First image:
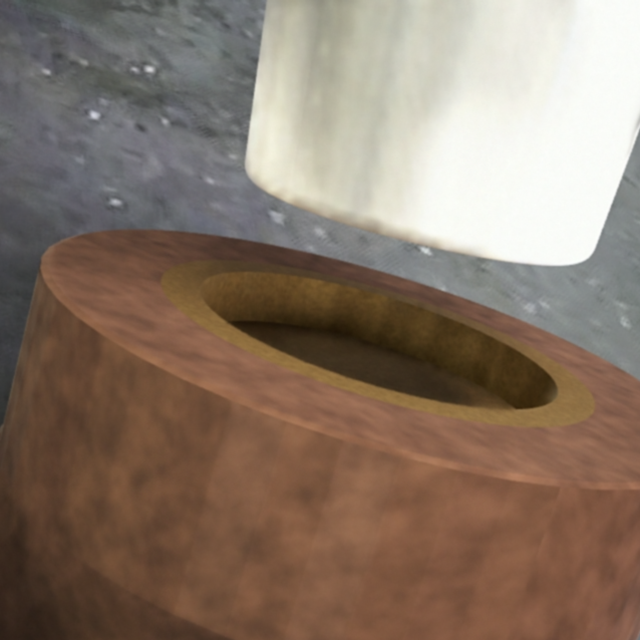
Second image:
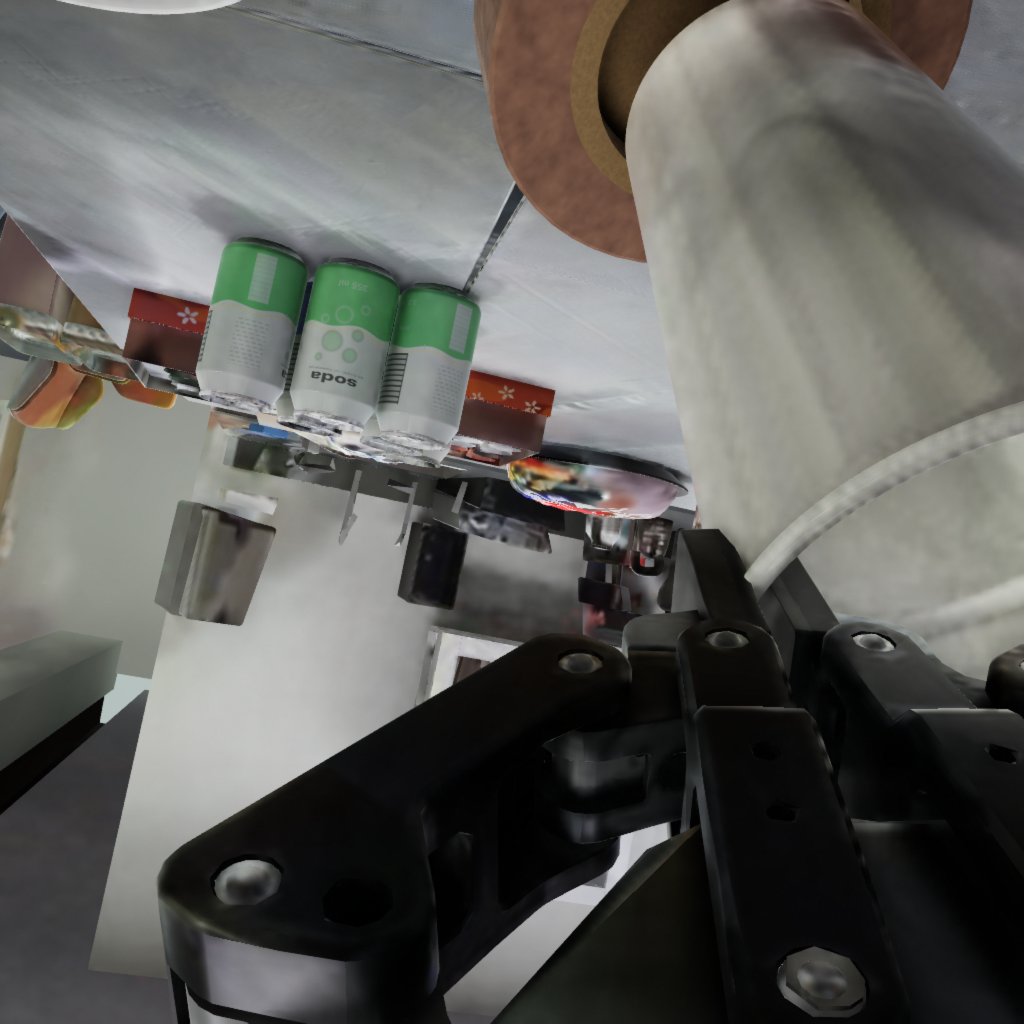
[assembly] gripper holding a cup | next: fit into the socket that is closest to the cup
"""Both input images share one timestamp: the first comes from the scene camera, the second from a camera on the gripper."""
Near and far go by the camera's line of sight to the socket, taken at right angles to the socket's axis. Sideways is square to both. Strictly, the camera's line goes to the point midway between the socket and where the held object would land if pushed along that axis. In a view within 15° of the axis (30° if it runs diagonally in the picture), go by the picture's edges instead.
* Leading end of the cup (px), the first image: [416, 217]
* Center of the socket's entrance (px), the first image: [380, 334]
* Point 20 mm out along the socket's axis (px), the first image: [411, 233]
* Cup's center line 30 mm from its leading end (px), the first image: [457, 54]
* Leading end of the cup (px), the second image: [754, 120]
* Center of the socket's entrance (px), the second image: [729, 70]
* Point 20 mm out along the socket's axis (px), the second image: [750, 113]
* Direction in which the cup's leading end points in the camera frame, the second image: [-0.12, -0.76, 0.64]
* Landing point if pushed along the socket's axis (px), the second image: [729, 71]
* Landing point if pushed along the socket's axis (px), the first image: [381, 334]
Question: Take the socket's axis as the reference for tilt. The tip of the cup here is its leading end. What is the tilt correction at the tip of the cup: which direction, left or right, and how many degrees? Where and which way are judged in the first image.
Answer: Left, 3°
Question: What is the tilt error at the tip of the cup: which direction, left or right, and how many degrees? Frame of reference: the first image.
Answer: Right, 3°
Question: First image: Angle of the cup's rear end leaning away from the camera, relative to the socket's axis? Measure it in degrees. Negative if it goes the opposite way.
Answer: 0
